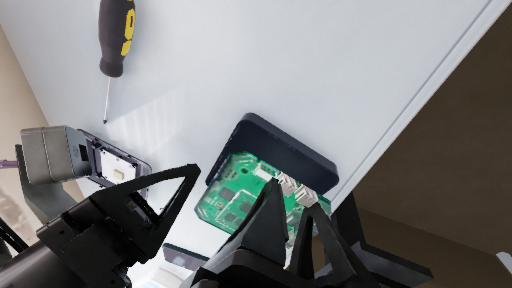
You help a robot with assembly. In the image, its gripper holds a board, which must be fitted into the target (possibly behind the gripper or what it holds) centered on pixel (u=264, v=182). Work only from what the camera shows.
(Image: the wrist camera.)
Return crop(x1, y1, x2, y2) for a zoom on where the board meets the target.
crop(150, 8, 430, 288)
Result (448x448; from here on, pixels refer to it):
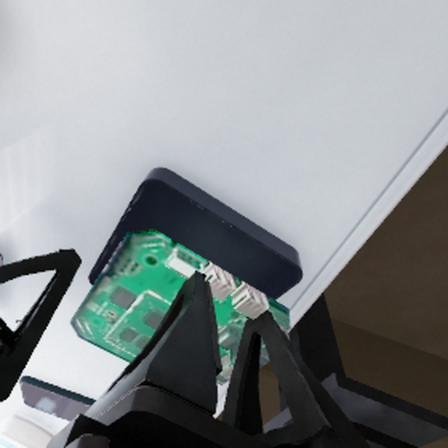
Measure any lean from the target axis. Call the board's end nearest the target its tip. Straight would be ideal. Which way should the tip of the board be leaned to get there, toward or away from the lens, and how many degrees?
Toward the lens, 3.4°
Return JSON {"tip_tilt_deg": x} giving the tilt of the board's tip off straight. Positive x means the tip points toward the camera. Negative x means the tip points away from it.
{"tip_tilt_deg": -3.4}
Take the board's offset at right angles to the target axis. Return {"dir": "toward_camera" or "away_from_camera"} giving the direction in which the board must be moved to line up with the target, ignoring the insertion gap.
{"dir": "toward_camera"}
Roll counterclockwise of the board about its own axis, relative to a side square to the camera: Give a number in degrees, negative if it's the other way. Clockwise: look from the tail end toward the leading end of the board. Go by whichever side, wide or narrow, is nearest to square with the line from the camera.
-24.4
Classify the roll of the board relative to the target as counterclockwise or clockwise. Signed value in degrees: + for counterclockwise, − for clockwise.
-1.2
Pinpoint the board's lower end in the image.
[172, 323]
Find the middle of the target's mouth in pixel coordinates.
[182, 278]
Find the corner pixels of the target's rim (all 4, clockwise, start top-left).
[148, 174], [307, 274], [206, 350], [86, 282]
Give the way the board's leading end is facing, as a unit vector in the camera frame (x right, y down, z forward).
[0.15, -0.50, 0.85]
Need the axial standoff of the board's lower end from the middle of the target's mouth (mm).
30.3
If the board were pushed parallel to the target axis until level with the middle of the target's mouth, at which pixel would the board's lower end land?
[182, 286]
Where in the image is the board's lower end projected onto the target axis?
[172, 315]
